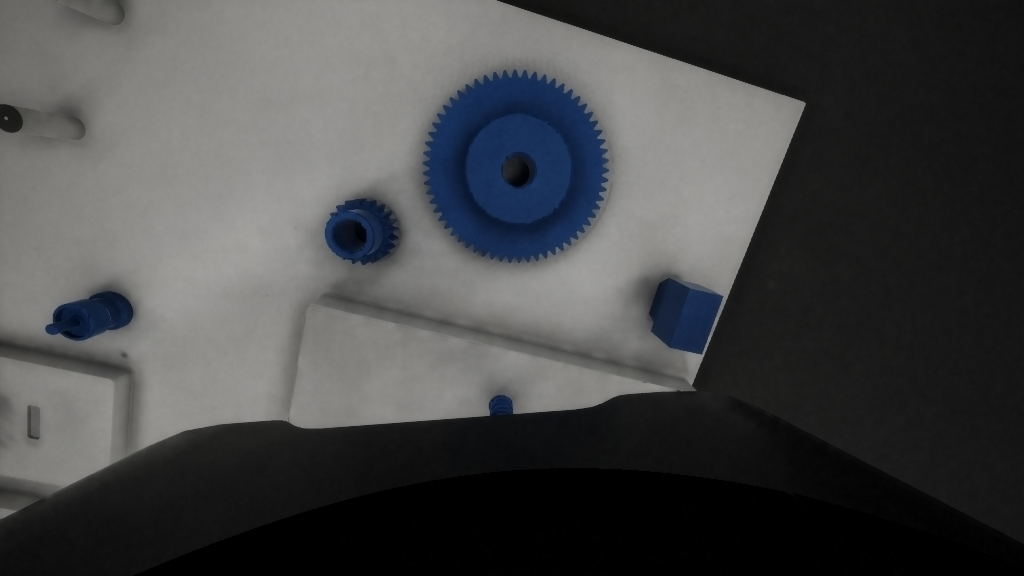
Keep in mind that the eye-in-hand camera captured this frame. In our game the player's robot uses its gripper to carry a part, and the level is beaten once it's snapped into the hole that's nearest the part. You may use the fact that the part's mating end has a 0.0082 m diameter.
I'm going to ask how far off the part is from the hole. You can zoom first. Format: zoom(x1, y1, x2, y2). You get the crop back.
zoom(450, 330, 550, 430)
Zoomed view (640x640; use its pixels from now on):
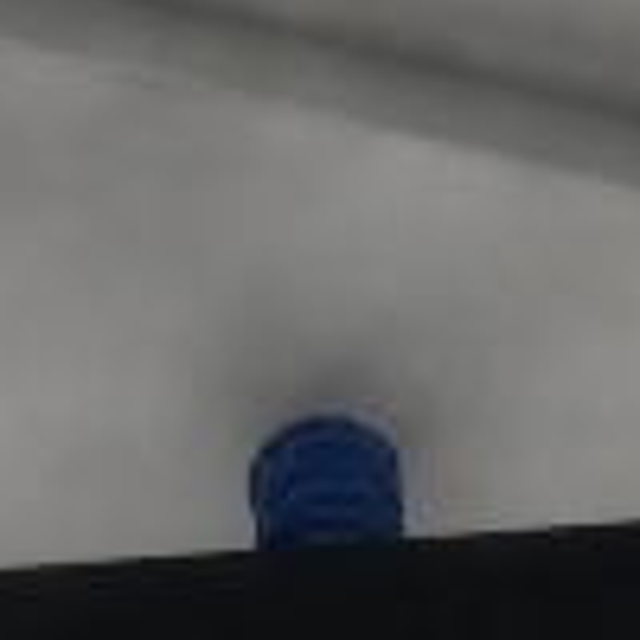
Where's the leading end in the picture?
(328, 475)
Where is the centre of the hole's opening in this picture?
(325, 487)
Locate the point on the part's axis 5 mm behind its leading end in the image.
(329, 523)
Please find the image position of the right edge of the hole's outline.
(401, 483)
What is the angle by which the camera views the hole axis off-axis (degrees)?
30
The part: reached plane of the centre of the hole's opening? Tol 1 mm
no
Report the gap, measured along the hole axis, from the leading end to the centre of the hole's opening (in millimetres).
3.1
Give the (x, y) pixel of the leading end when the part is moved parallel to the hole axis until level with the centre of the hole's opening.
(326, 447)
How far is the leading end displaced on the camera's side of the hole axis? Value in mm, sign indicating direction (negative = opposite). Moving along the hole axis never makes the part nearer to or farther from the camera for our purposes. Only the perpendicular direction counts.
2.6
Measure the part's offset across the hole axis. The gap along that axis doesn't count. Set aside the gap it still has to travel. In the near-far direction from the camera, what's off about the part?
It's too near the camera.
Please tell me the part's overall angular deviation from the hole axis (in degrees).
1
